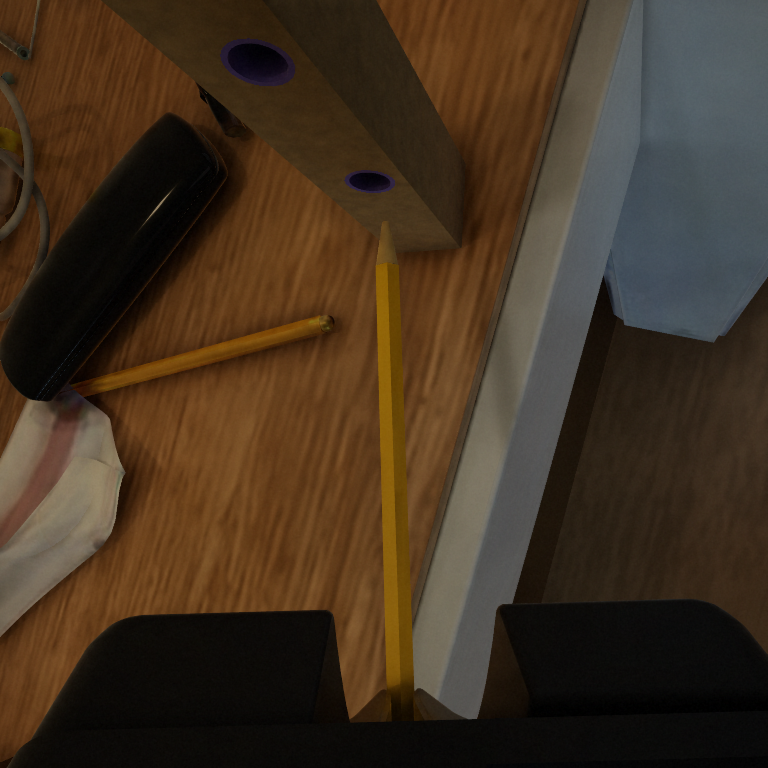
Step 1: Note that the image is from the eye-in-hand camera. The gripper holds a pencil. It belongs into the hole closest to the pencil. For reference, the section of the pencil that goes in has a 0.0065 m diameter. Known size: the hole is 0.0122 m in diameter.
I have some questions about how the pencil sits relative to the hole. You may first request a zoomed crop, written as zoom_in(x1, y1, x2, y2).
zoom_in(290, 110, 490, 310)
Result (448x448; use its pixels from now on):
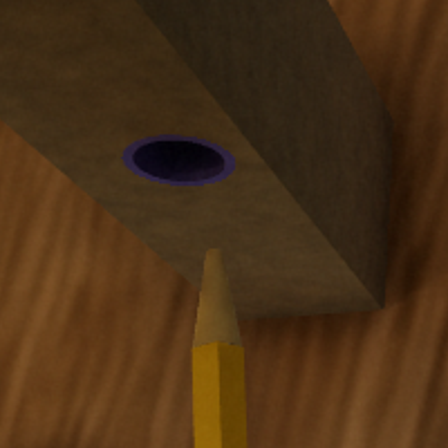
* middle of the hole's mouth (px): (179, 161)
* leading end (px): (214, 251)
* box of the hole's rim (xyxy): [132, 140, 225, 181]
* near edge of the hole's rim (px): (179, 140)
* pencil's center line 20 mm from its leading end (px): (218, 392)
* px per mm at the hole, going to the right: 7.6
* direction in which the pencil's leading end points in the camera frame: [-0.03, -0.97, 0.24]
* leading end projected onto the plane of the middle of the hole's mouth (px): (219, 167)

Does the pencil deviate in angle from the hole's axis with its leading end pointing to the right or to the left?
left

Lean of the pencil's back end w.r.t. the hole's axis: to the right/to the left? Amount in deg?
right, 5°

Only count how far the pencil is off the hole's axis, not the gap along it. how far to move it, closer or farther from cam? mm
closer, 1.0 mm

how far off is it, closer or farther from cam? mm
farther, 1.0 mm

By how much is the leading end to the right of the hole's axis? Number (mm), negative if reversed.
5.4

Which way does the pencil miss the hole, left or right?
right

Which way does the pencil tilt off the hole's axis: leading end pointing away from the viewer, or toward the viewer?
away

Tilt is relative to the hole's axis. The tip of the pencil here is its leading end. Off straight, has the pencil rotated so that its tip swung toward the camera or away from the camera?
Away from the camera
